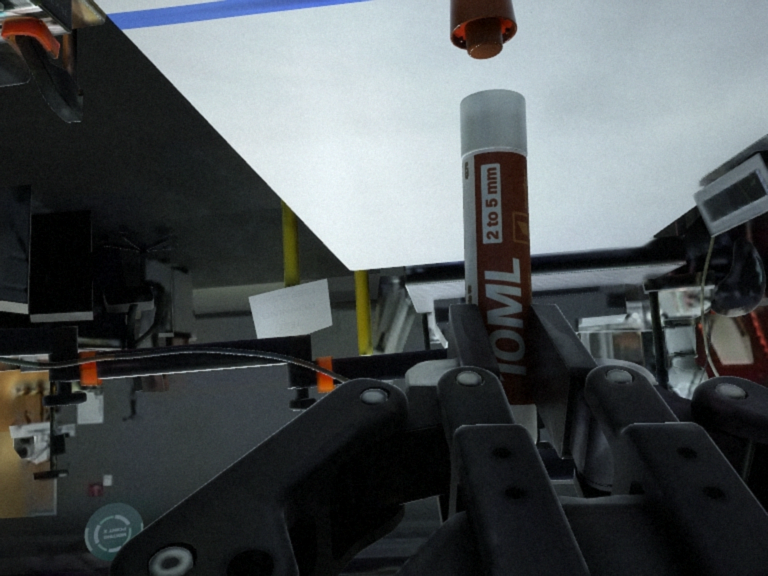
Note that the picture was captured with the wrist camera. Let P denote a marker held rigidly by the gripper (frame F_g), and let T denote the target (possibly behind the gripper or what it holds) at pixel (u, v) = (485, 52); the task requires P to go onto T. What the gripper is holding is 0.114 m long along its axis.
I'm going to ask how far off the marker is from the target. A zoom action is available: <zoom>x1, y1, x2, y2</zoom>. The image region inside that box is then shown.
<zoom>400, 0, 690, 290</zoom>
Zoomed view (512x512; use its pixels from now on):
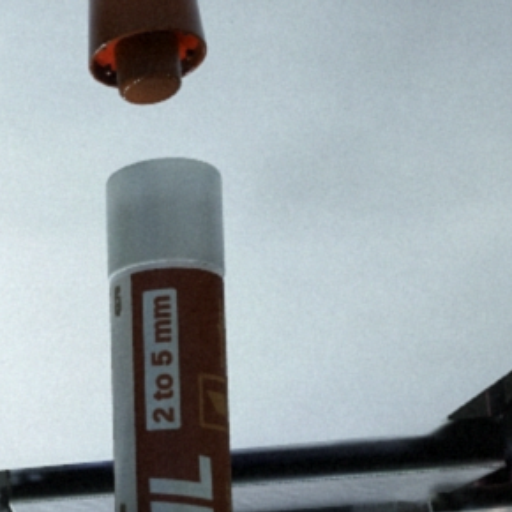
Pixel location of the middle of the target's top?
x=150, y=91
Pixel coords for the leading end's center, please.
x=163, y=180
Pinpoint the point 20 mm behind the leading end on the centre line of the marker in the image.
x=166, y=305
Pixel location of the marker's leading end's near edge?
x=160, y=156
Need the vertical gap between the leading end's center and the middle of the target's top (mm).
17 mm
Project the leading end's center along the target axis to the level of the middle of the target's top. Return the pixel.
x=152, y=80
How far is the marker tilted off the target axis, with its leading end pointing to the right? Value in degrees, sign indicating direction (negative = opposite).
4
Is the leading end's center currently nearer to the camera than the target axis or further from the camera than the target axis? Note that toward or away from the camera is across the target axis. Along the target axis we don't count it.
nearer
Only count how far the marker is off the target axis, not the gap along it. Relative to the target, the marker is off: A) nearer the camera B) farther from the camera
A
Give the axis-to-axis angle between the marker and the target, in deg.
4 degrees
